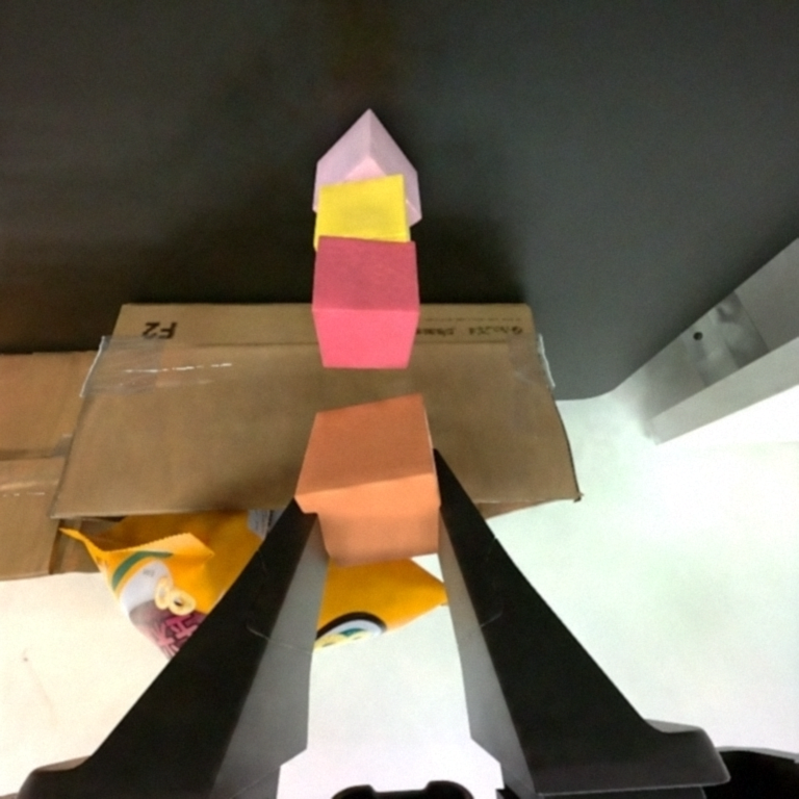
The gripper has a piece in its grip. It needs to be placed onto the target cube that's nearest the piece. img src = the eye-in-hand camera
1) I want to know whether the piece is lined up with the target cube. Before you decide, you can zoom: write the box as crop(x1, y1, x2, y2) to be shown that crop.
crop(160, 260, 530, 630)
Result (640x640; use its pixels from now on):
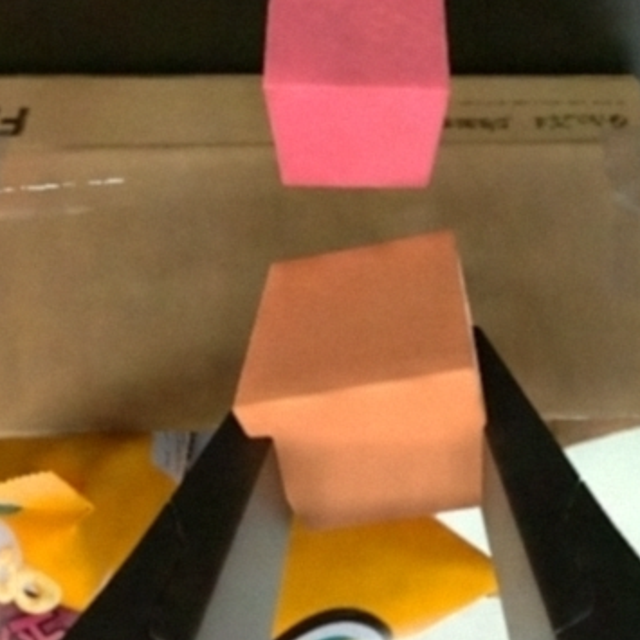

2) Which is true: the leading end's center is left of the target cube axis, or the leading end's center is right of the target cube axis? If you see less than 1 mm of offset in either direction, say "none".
Right

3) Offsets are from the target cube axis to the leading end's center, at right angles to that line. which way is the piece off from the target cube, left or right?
right

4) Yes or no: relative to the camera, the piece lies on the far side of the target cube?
Yes

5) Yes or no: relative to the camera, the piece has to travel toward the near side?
Yes

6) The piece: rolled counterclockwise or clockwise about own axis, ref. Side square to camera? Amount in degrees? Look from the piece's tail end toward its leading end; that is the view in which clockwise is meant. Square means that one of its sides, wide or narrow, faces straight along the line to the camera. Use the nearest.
Counterclockwise, 14°

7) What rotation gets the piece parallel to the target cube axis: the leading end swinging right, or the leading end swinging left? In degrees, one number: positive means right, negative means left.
-2

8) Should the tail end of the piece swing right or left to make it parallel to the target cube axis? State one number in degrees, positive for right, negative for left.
2

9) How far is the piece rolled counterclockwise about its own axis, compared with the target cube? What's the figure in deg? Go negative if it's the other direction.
16

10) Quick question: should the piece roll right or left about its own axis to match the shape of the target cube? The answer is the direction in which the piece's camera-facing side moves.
Right

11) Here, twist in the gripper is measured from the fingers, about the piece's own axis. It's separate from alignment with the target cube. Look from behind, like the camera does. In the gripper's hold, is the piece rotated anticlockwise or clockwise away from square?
It's rotated anticlockwise by 10 degrees.

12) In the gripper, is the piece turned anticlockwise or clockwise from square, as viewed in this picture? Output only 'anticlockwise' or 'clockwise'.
anticlockwise

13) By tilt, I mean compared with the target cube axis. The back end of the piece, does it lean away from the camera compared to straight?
No
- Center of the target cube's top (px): (357, 145)
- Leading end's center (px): (381, 311)
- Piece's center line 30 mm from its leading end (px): (380, 435)
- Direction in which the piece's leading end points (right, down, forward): [-0.04, -0.58, 0.81]
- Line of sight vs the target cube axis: 56°
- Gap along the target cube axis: 34.3 mm
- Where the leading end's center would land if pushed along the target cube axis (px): (379, 168)
